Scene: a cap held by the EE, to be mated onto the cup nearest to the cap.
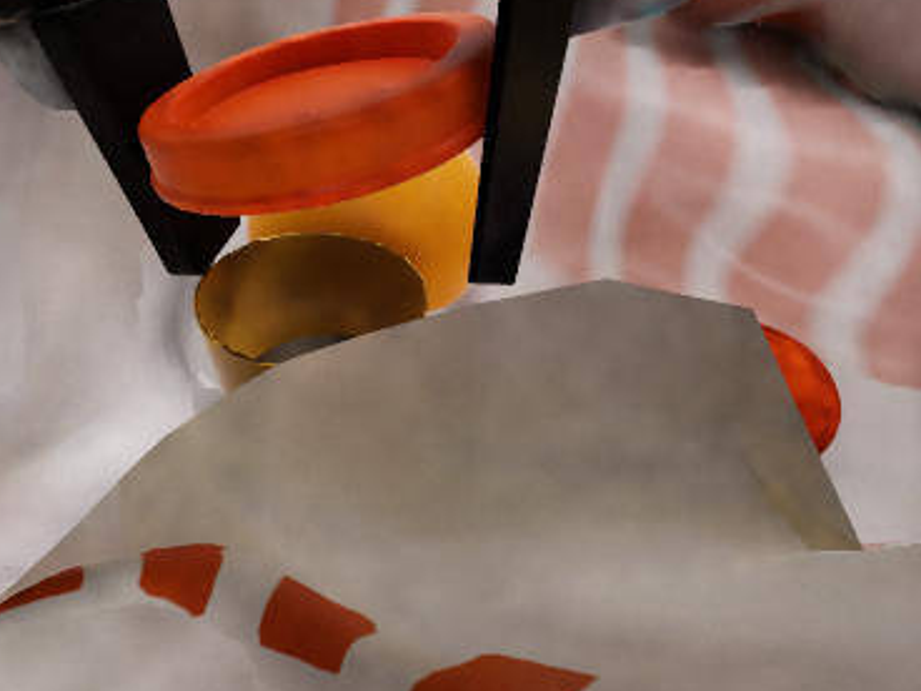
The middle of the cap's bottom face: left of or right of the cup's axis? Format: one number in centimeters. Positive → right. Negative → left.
0.24
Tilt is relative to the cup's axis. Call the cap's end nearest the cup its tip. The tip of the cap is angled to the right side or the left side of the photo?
It is angled to the right side.
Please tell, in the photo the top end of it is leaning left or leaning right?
left
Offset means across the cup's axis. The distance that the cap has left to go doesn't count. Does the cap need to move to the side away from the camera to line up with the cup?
No
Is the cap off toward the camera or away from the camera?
away from the camera
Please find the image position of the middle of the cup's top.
x=310, y=287
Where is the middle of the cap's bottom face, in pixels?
x=316, y=132
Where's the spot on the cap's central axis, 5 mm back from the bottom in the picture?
x=309, y=92
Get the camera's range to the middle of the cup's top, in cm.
8.3 cm
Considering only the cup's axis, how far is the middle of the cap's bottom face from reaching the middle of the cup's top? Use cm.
2.42 cm
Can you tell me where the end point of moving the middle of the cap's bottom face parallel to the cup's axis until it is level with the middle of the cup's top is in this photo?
x=321, y=275
